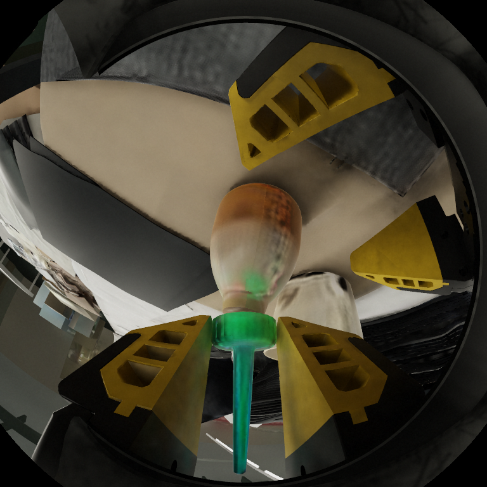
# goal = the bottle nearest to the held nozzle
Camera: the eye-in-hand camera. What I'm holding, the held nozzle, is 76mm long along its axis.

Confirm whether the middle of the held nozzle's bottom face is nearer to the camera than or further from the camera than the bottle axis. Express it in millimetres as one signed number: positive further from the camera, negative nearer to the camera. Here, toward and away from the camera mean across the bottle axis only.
-15.5
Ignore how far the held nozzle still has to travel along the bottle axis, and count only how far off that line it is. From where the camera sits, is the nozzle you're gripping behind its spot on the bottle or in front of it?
In front
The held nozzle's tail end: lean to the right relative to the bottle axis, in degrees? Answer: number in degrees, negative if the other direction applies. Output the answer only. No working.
10
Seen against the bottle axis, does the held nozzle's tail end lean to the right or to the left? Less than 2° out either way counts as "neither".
Right
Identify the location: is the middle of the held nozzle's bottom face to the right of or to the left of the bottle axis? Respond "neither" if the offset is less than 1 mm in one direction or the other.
Right
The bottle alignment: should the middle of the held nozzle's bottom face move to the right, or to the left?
Left
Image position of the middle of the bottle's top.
(242, 315)
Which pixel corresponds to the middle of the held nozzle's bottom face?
(244, 322)
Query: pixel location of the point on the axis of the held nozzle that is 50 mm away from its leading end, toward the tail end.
(244, 423)
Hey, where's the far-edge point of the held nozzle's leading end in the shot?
(242, 331)
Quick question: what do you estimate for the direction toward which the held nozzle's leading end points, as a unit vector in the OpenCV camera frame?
[0.00, -0.76, 0.65]
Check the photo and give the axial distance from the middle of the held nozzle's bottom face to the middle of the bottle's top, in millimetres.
9.4 mm
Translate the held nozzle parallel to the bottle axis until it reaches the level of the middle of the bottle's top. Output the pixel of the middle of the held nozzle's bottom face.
(247, 305)
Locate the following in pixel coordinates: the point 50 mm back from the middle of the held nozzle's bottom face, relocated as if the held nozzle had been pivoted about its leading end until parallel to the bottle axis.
(224, 421)
